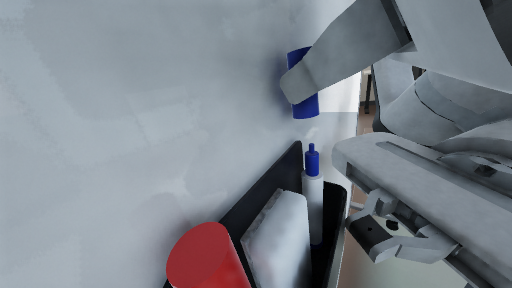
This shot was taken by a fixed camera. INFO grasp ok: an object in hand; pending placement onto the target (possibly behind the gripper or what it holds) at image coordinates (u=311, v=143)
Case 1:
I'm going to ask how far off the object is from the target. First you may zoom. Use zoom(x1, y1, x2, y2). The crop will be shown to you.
zoom(260, 80, 360, 180)
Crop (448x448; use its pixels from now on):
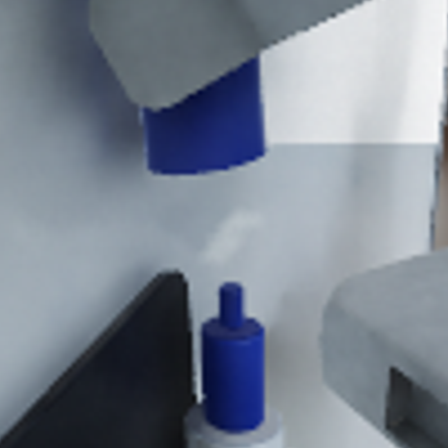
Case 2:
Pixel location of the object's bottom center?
(204, 157)
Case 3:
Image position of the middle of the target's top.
(230, 285)
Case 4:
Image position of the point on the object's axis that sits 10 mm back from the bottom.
(199, 96)
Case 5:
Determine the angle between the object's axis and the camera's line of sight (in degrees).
75
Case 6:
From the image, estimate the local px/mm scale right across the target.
6.1
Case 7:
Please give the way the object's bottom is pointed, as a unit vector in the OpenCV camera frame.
[0.21, 0.90, 0.37]
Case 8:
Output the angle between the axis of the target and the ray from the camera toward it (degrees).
65
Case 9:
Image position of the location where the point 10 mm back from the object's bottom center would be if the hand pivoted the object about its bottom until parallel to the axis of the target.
(201, 95)
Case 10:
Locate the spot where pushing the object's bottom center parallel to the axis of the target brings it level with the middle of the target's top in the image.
(211, 284)
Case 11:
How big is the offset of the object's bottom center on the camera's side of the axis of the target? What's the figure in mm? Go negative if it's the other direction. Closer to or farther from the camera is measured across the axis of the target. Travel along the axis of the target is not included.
-0.9
